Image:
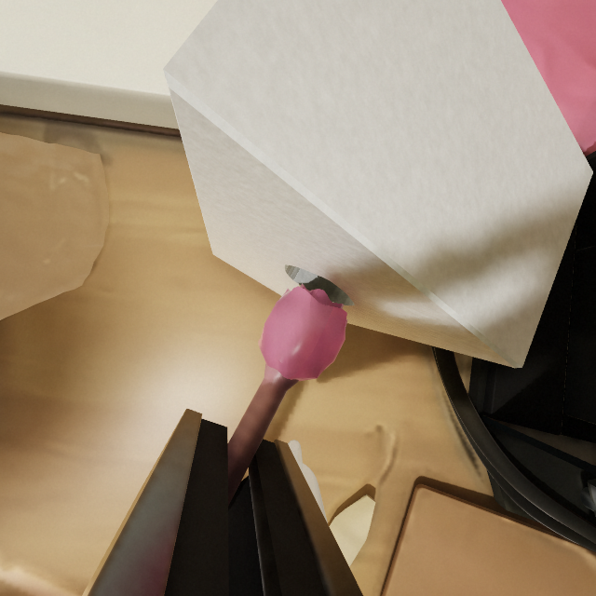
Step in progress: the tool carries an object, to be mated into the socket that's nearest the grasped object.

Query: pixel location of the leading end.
[322, 295]
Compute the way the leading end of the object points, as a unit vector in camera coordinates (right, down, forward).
[0.47, -0.87, 0.13]
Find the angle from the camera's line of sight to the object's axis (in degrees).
78.9°
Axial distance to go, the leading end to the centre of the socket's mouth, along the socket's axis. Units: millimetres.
1 mm
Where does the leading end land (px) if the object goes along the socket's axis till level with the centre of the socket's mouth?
[324, 291]
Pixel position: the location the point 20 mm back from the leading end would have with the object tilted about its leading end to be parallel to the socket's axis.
[286, 362]
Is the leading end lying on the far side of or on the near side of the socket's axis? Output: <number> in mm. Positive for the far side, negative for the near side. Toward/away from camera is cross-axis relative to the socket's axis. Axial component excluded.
0
